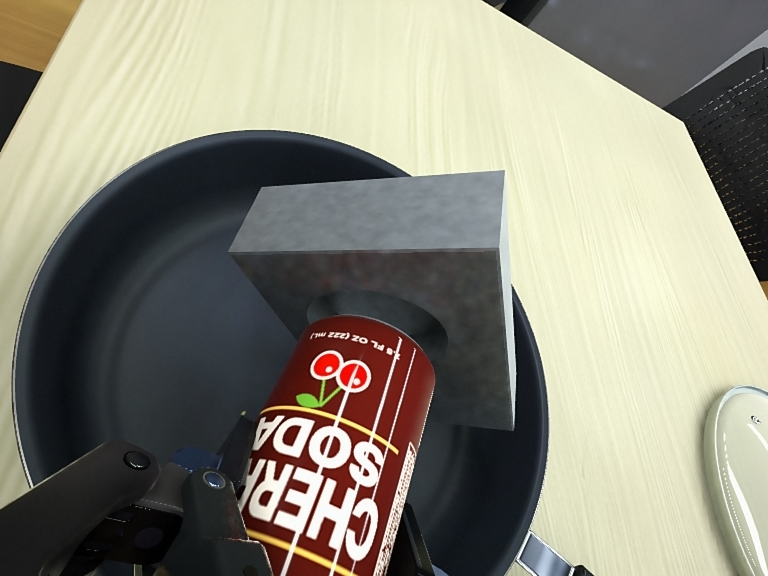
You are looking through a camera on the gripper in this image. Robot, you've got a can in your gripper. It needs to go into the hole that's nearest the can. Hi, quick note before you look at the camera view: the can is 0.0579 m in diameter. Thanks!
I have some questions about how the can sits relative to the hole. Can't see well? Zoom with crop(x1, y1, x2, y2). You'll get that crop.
crop(140, 146, 570, 576)
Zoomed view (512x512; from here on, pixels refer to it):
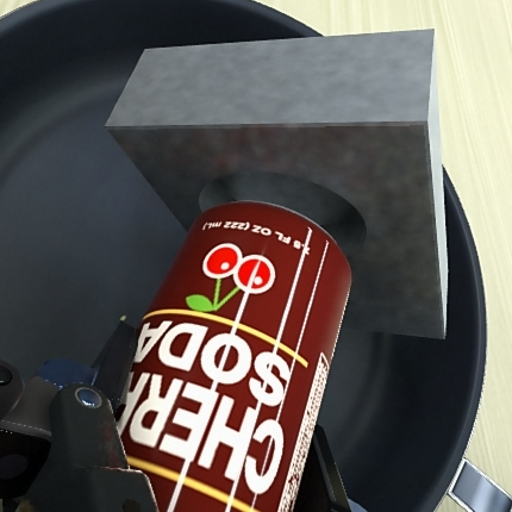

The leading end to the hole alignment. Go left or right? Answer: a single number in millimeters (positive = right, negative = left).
0.4

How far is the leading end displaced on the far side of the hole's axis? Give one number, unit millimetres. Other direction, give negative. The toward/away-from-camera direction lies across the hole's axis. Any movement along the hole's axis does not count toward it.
2.6

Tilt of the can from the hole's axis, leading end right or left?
right

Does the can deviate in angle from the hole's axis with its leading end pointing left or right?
right

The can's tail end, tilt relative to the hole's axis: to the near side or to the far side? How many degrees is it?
6° to the near side

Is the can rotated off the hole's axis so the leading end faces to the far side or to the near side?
far side
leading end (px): (274, 247)
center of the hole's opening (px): (281, 221)
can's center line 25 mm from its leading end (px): (249, 309)
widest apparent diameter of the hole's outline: 171 px
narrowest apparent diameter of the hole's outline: 83 px
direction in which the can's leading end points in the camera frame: [0.29, -0.71, 0.64]
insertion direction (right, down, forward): [0.20, -0.80, 0.56]
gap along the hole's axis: 9.2 mm
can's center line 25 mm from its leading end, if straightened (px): (257, 315)
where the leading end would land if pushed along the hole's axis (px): (279, 224)
